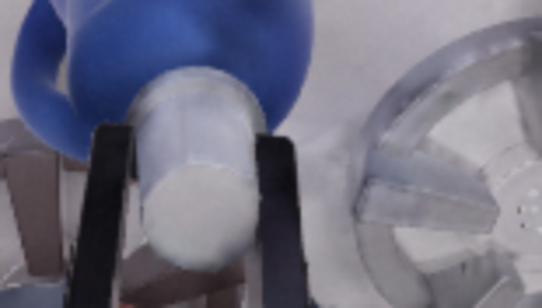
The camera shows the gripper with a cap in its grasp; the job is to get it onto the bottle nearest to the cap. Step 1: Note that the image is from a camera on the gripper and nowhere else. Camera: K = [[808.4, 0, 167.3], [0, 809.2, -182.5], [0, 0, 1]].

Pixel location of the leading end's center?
(194, 131)

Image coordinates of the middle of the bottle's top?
(194, 119)

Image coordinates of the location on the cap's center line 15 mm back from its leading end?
(199, 183)

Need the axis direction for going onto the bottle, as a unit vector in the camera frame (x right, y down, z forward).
[-0.06, -0.30, 0.95]

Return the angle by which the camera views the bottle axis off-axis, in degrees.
38

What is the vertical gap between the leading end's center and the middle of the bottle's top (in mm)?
2.8

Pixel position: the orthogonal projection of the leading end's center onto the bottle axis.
(195, 129)

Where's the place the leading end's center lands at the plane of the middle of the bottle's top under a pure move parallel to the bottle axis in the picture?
(193, 121)

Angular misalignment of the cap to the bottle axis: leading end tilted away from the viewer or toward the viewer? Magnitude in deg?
6° away

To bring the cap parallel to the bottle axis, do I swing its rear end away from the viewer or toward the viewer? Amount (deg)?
6° away
